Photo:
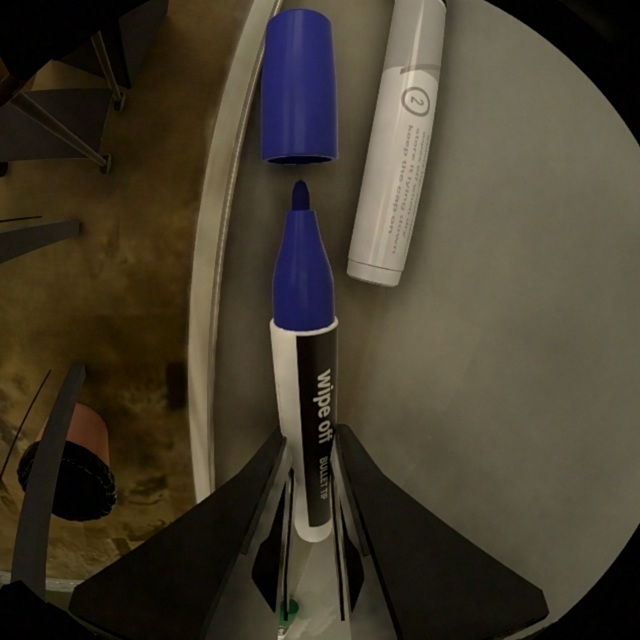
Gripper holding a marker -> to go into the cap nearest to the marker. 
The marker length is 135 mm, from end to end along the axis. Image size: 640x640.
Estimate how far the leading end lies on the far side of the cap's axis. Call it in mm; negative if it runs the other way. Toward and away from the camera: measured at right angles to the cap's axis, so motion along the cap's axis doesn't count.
-1.8
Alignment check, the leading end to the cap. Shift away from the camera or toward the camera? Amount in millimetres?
1.8 mm away
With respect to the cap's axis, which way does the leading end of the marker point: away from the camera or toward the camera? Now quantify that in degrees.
2° away
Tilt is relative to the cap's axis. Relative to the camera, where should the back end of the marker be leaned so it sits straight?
Away from the camera
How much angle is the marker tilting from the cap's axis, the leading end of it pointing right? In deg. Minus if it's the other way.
0
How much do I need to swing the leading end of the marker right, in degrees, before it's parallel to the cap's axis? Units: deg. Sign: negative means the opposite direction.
0
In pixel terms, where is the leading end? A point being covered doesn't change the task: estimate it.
(300, 179)
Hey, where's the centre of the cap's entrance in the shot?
(299, 160)
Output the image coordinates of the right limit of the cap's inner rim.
(332, 159)
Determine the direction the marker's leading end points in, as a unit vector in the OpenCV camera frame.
[-0.01, -0.93, -0.37]
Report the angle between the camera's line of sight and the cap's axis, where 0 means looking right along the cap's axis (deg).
83
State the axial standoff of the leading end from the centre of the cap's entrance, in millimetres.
4.8
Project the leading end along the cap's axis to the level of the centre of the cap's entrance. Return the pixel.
(299, 159)
